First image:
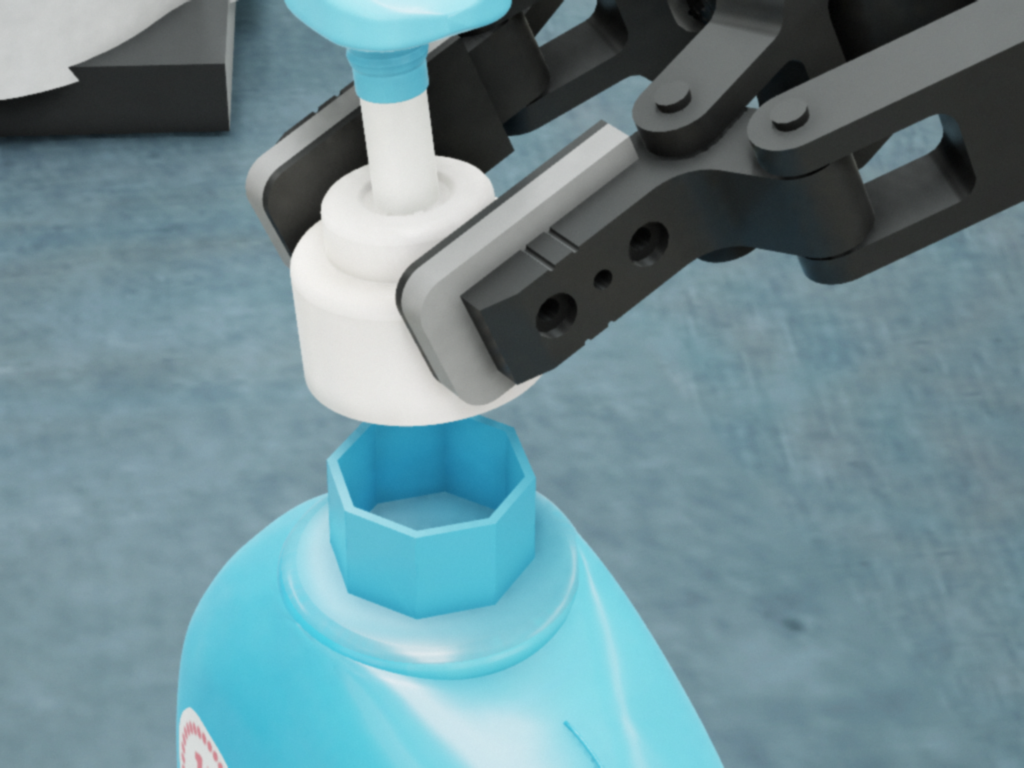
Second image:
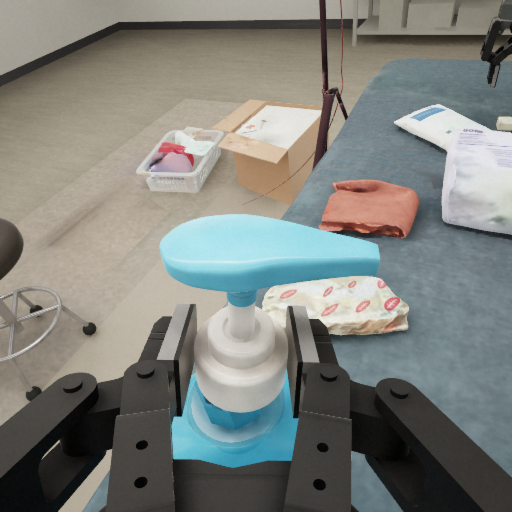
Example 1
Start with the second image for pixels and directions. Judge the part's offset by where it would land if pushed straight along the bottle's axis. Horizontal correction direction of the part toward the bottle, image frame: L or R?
L
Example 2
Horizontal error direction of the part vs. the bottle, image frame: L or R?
R
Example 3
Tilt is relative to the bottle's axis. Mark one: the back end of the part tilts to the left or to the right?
right
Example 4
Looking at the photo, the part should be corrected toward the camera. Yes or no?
No
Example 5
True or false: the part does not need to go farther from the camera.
False
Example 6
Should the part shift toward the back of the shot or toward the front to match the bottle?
Toward the back
